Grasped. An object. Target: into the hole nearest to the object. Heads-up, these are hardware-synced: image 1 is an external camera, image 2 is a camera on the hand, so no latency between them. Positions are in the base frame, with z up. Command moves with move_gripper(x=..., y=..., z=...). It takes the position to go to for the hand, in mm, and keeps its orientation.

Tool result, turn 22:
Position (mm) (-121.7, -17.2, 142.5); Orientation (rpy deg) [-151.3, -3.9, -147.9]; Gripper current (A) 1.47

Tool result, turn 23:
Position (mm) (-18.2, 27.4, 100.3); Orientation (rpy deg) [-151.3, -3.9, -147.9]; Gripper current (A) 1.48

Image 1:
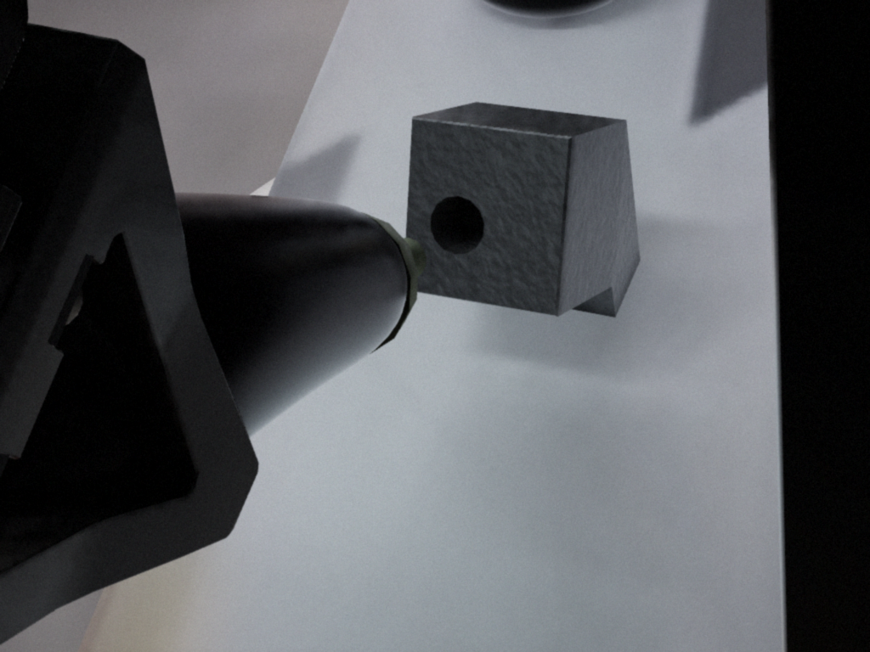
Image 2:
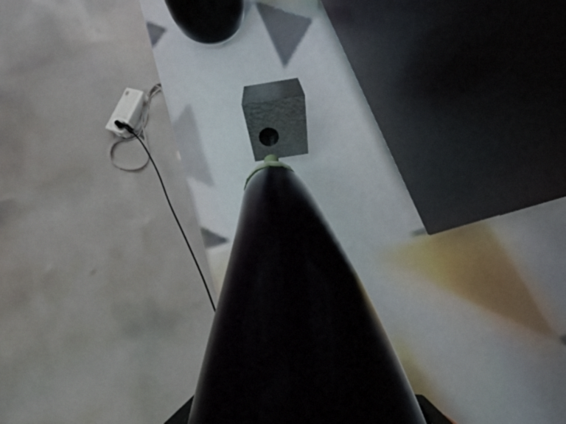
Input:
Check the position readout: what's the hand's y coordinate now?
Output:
27.4
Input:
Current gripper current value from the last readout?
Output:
1.48 A
